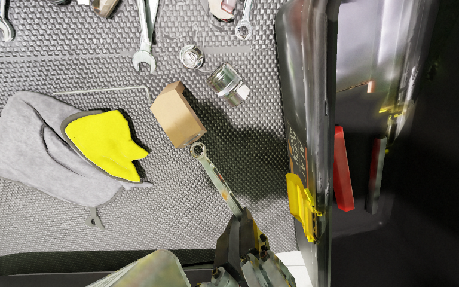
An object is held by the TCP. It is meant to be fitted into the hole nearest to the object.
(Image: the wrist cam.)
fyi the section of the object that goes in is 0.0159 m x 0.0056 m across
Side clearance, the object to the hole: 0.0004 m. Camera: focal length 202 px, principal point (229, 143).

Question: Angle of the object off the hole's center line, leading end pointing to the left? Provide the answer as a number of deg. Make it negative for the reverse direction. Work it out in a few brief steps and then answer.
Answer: Leading end at (193, 143)
50 mm back along its center line: (222, 189)
If it were straight, that would be at (223, 188)
The difference has a component of 1.2 px to the left
At about 1.11 px/mm, that's 1.2 / 1.11 = 1.1 mm
Its back end leans asin(1.1 / 50) = 1° that way, so its leading end points to the right
=> -1
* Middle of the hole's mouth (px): (191, 139)
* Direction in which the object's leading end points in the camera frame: [-0.54, -0.83, 0.12]
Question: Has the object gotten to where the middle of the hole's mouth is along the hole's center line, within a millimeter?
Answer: No
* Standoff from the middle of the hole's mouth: 3.4 mm
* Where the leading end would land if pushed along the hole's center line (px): (191, 140)
